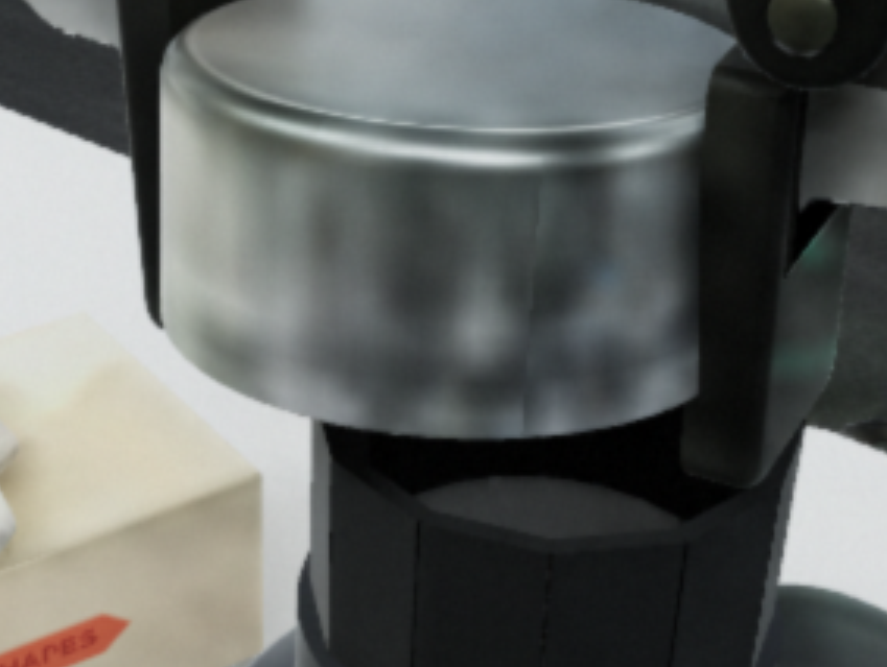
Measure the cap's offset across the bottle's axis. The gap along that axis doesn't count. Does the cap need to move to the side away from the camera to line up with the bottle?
Yes
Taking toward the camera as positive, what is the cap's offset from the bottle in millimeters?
1.1 mm
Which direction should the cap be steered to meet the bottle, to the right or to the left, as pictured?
It should be steered to the right.
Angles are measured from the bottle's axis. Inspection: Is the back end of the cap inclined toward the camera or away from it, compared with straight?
The back end is inclined 9.4° away from the camera.
